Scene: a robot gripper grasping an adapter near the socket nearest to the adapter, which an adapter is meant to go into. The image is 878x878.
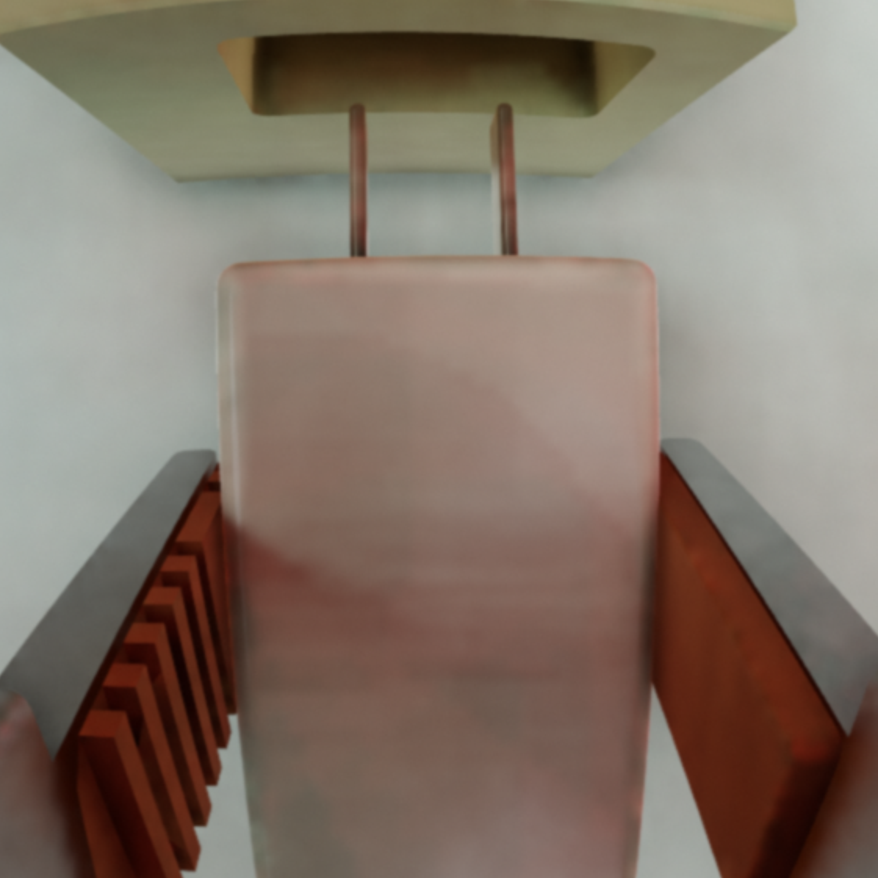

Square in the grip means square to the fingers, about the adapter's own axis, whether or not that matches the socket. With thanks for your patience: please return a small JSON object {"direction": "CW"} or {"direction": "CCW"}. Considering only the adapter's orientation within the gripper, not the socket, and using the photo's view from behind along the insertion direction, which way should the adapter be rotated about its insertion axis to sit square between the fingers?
{"direction": "CCW"}
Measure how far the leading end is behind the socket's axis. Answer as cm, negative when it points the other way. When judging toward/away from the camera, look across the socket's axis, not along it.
0.0
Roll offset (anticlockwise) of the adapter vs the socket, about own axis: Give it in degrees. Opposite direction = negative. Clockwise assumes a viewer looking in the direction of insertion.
+1
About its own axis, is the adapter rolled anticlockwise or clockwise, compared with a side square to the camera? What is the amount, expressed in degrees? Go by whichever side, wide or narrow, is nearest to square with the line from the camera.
3° clockwise
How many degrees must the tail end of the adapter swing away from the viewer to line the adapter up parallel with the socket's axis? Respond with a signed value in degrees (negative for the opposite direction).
+4
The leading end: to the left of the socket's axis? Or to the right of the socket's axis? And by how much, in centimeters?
0.0 cm
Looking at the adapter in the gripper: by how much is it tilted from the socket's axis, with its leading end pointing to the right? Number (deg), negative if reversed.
-1
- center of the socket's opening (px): (432, 77)
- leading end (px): (429, 113)
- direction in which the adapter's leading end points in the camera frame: [-0.02, -0.99, -0.13]
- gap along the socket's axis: 0.3 cm
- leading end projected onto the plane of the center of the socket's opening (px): (429, 77)
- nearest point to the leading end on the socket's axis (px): (433, 113)
